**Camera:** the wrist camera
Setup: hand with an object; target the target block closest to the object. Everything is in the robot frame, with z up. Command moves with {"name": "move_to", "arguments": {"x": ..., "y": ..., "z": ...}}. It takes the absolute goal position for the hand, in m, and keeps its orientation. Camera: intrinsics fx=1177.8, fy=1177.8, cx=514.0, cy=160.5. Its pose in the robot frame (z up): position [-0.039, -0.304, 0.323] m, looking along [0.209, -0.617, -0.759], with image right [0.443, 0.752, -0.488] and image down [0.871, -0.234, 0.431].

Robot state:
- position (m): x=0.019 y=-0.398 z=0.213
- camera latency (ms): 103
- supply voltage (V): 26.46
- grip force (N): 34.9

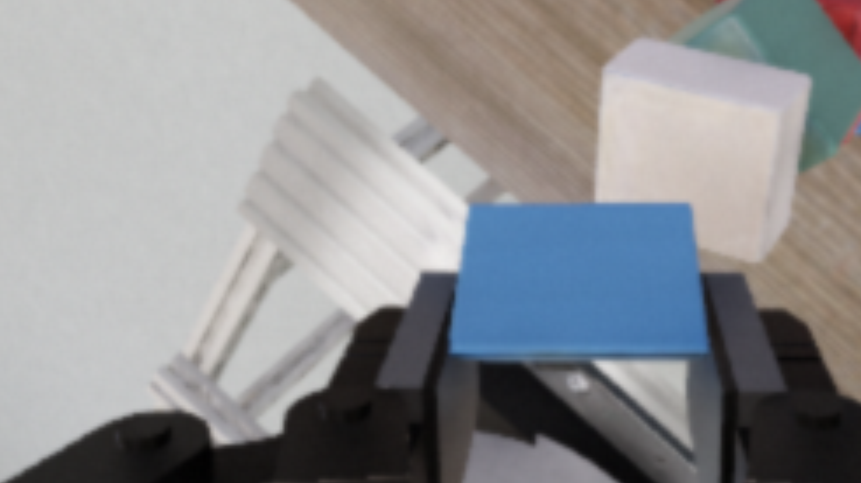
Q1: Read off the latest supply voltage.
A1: 26.46 V
